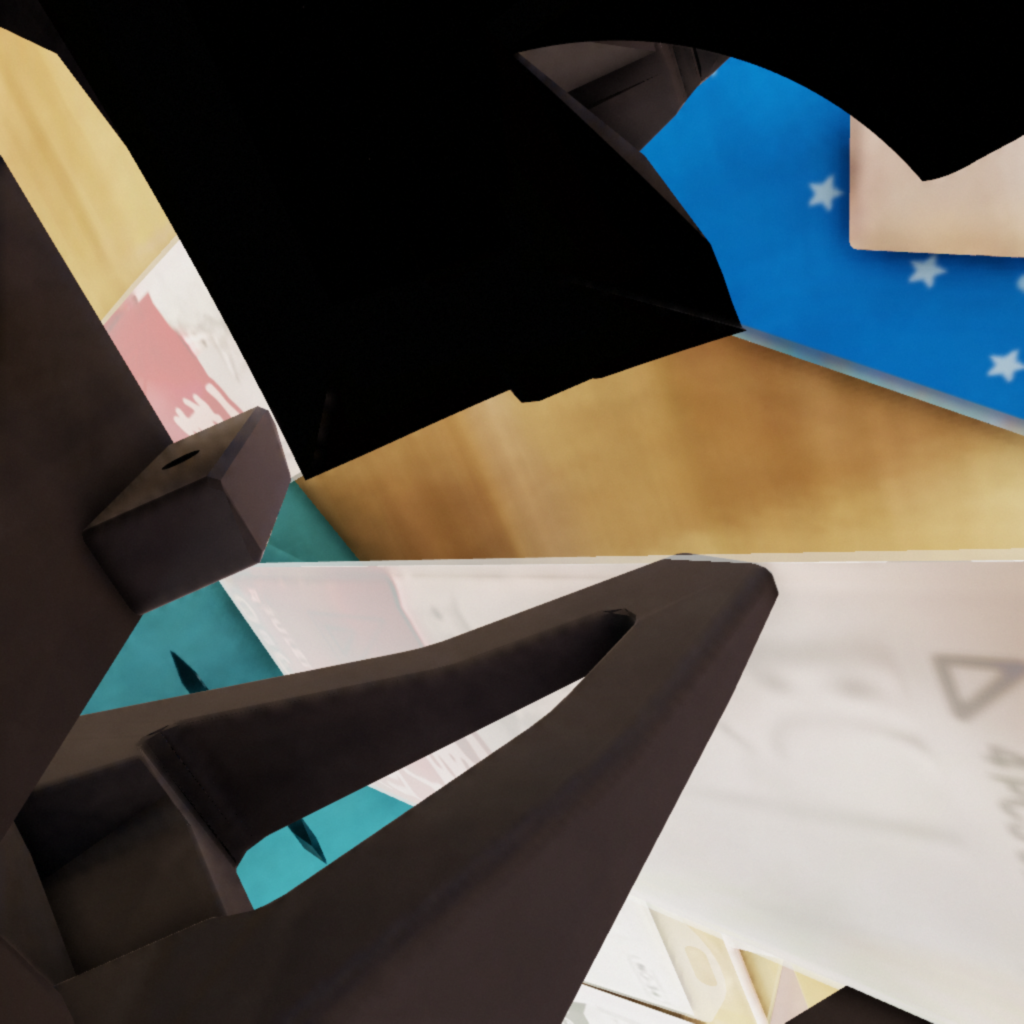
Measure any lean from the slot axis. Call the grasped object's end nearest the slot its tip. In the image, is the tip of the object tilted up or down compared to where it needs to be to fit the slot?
down
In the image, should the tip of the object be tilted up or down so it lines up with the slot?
up
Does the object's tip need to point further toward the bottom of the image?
No
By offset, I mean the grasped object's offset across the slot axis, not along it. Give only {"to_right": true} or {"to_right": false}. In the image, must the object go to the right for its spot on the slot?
{"to_right": false}
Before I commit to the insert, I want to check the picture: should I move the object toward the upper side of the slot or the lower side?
Move it toward the lower side in the picture.
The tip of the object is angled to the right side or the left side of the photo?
It is angled to the left side.
